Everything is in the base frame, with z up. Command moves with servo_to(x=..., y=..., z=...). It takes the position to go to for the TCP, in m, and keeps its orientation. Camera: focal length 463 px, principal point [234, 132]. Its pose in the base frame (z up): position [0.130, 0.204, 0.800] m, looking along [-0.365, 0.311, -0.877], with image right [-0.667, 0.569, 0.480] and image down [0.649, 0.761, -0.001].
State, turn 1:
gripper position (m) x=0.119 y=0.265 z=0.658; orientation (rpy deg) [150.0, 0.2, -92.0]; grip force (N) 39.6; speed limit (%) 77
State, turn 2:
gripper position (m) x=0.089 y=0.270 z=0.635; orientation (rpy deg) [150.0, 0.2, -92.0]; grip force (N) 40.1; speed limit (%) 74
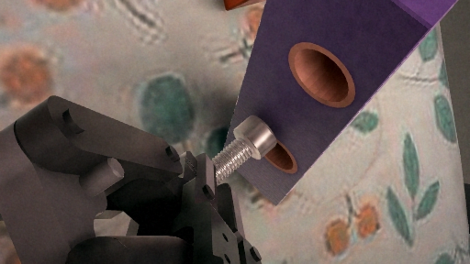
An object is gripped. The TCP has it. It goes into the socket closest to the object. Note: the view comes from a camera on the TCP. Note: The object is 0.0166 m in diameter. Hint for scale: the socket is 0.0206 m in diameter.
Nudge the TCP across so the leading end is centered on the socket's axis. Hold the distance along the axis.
servo_to(x=0.089, y=0.285, z=0.627)
